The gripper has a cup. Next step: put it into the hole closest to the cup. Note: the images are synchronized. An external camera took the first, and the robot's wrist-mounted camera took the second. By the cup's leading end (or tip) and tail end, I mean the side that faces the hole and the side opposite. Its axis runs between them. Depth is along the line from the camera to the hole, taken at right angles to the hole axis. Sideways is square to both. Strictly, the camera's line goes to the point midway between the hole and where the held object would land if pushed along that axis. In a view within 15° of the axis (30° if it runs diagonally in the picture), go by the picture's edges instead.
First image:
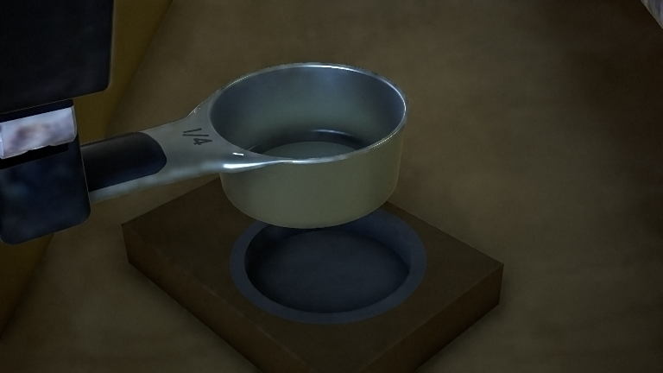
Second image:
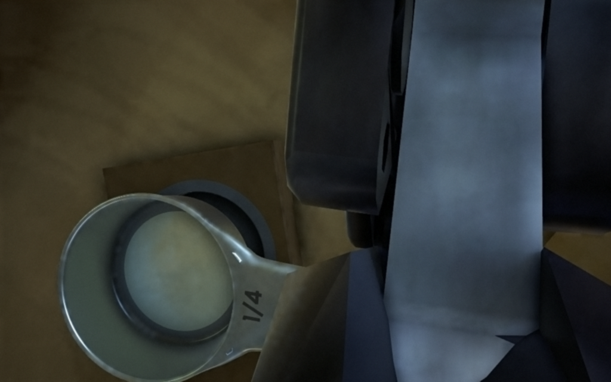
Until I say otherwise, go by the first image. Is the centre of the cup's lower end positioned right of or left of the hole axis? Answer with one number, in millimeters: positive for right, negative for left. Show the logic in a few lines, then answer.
Leading end at (310, 179), hole at (328, 256)
Gap along the axis ≈ 36.2 mm
Pushed straight in, it lands at (313, 270)
Its miss has a component of 14.8 px left
Scale that way ≈ 2.97 px/mm
Offset = 14.8 / 2.97 = 5.0 mm
So: -5.0

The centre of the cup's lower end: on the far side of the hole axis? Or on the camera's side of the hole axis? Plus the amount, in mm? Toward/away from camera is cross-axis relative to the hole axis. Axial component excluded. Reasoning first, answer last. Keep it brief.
The first image: leading end at (310, 179), hole at (328, 256)
The second image: leading end at (180, 271), hole at (200, 257)
Let g be the gap along the axis, d the offset away from the first image's camera, and s the offset to the right in the first image
s ≈ -5.0 mm
In the first image it looks 23.7 mm out along the axis: 0.78 g + 0.62 d + 0.01 s = 23.7
In the second image it looks 0.9 mm across the axis (down is positive): 0.47 d - 0.88 s = 0.9
Solving: g = 36.4 mm, d = -7.4 mm
So: Camera's side, 7.4 mm
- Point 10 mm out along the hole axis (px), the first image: (327, 232)
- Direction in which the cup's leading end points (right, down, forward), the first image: [0.02, 0.83, 0.56]
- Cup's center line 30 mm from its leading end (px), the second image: (136, 295)
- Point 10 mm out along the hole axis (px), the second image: (190, 263)
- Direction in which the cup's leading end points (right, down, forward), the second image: [0.19, -0.08, 0.98]
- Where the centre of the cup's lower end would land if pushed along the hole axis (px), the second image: (218, 250)

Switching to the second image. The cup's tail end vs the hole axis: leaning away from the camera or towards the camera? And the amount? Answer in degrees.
0°
